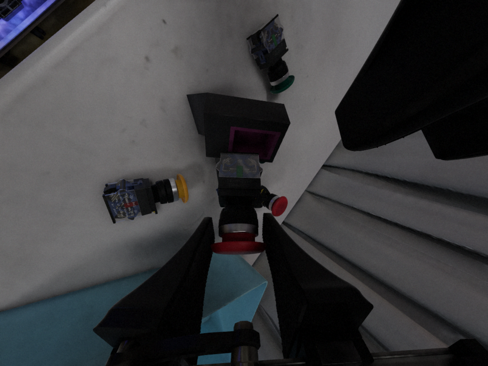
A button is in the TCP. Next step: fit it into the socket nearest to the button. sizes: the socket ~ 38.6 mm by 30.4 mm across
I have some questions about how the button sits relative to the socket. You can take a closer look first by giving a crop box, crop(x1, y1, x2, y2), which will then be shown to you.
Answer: crop(170, 90, 350, 270)
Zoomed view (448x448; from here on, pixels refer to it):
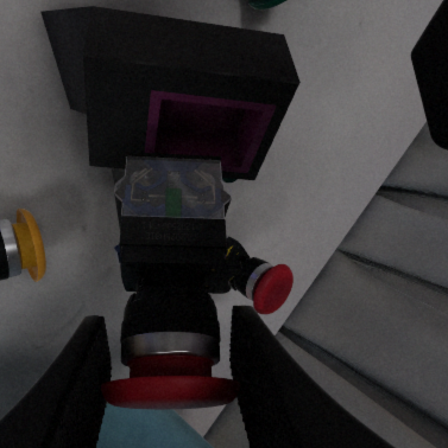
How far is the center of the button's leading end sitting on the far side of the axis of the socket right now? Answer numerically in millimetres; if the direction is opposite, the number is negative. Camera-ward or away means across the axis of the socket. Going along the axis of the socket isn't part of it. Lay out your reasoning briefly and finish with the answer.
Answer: Leading end at (172, 179), socket at (205, 136)
Gap along the axis ≈ 21.2 mm
Pushed straight in, it lands at (171, 140)
Its miss has a component of 1.4 px farther from the camera
Scale that way ≈ 1.91 px/mm
Offset = 1.4 / 1.91 = 0.7 mm
Answer: 0.7
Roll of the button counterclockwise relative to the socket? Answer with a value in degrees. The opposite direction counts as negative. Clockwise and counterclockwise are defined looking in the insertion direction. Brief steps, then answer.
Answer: Across its leading end, its midline runs from (127, 177) to (215, 181)
Matched to the socket, that would run from (127, 175) to (215, 183)
So it's rolled about 5° counterclockwise
Answer: 5
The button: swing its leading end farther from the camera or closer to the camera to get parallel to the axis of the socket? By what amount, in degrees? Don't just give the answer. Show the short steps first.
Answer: Leading end at (172, 179)
50 mm back along its center line: (170, 311)
If it were straight, that would be at (174, 305)
The difference has a component of 7.4 px farther from the camera
At about 1.33 px/mm, that's 7.4 / 1.33 = 5.6 mm
Its back end leans asin(5.6 / 50) = 6° that way, so its leading end points closer to the camera
Answer: 6° farther
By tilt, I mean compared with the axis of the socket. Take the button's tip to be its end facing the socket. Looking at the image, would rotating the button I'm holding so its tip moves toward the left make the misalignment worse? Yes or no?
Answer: No
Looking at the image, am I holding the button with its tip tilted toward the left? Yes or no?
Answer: No
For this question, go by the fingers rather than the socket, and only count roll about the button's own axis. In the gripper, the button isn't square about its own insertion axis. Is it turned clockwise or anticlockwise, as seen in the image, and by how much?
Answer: clockwise, 6°
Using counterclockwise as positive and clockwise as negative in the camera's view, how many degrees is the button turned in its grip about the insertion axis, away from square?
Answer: -6°
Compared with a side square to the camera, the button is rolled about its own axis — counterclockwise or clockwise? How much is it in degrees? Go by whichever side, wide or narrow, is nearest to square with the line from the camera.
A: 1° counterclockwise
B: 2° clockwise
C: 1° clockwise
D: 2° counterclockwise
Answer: B
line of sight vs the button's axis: 54°
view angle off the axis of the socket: 42°
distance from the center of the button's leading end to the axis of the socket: 13.6 mm
